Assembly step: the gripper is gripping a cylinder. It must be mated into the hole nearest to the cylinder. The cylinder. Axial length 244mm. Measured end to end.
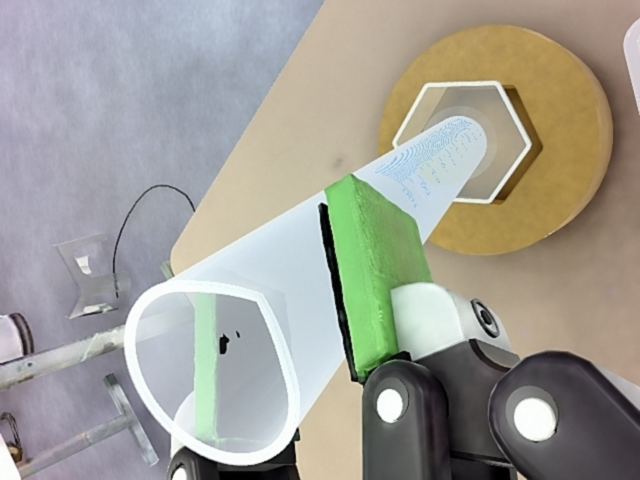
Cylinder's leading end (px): (459, 143)
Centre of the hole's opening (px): (474, 145)
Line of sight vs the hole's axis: 21°
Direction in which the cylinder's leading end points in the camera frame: [0.40, -0.32, 0.86]
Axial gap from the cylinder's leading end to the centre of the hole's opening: 20 mm
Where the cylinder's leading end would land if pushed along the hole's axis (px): (472, 143)
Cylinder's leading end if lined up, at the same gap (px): (461, 145)

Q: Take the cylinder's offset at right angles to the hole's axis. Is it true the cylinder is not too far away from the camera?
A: No

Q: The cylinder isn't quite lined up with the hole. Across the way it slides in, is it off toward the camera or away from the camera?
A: away

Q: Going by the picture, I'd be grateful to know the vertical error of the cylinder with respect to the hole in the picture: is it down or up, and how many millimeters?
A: Up, 1 mm

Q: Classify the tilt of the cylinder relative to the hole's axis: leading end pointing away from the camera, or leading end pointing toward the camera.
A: Away

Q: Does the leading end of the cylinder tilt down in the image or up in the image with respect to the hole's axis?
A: Up

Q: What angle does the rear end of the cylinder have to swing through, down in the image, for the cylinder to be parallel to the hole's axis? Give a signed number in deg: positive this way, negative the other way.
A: -9
